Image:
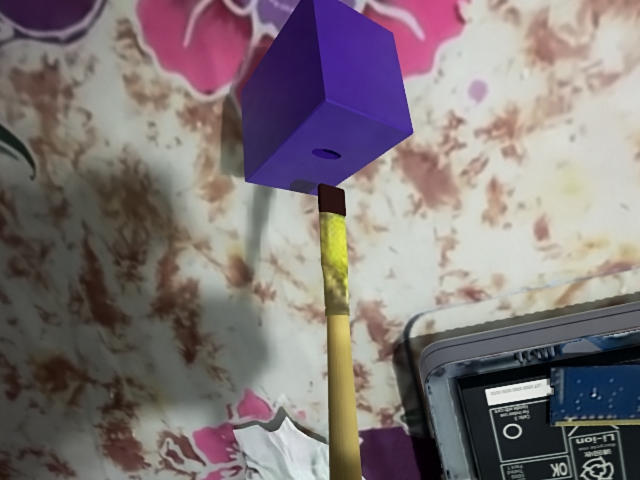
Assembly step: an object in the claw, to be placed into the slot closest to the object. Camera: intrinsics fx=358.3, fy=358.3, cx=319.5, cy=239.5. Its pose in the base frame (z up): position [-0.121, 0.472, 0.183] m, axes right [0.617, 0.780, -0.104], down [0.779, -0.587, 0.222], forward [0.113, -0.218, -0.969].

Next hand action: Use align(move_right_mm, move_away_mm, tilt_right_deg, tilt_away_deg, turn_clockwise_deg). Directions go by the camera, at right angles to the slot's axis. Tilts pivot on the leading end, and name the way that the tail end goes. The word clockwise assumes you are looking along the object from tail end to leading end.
align(-0.2, -1.6, 4, 1, 0)
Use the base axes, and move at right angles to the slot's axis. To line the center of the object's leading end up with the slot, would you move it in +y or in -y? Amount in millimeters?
0 mm
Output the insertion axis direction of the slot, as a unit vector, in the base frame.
[-0.77, 0.42, -0.48]
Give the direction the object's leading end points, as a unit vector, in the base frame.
[-0.73, 0.46, -0.50]
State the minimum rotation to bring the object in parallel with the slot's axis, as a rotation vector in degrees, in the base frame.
[-1, 2, 3]
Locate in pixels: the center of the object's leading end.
[331, 186]
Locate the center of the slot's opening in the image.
[326, 154]
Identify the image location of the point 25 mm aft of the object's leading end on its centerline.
[334, 262]
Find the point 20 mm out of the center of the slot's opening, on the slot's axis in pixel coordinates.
[333, 211]
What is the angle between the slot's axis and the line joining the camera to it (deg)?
60
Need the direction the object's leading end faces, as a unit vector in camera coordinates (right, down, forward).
[-0.04, -0.95, 0.31]
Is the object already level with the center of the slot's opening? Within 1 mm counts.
No
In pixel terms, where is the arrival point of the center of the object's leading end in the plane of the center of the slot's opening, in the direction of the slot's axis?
[327, 156]
